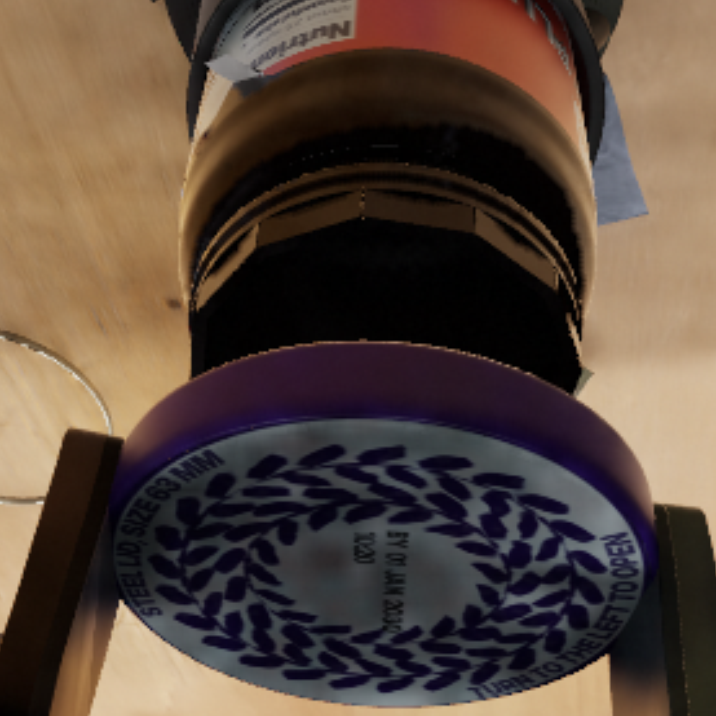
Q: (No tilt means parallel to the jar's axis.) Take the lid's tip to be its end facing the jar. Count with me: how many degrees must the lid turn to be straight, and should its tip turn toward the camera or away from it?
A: 5.8 degrees, away from the camera.
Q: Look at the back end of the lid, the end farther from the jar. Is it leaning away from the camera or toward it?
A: Away
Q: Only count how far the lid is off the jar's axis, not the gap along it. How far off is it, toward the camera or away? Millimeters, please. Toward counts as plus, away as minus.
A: +10.0 mm
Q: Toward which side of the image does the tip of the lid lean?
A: Right
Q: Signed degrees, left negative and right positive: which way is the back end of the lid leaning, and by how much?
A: -1.9°
